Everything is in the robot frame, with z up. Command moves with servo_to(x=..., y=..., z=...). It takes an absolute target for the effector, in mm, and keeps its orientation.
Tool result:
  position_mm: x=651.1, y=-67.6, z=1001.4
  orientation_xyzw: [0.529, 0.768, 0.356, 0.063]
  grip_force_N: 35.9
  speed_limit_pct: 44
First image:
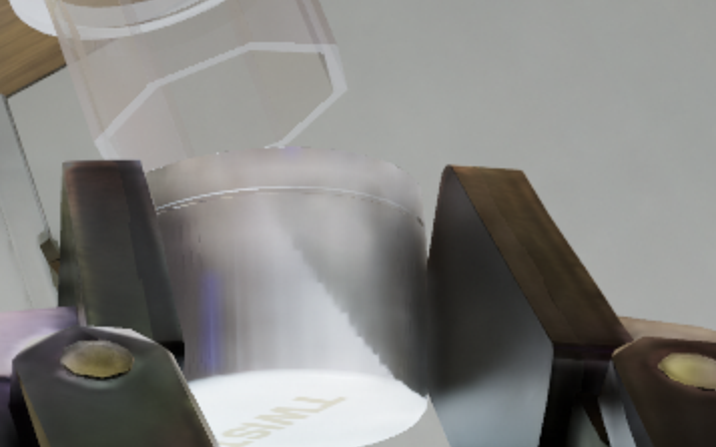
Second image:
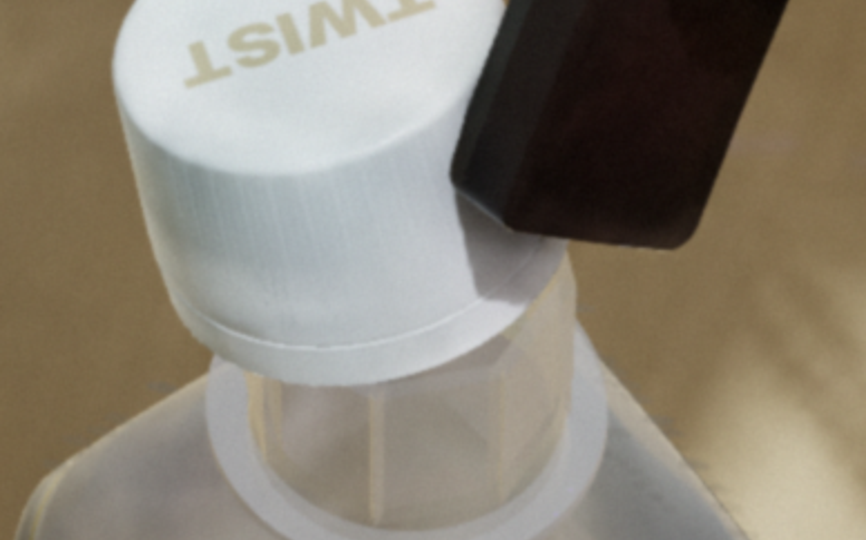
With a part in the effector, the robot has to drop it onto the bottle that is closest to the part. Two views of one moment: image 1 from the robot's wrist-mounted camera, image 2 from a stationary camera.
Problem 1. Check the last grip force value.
35.9 N
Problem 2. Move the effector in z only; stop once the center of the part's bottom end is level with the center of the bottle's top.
servo_to(x=651.1, y=-67.6, z=992.2)
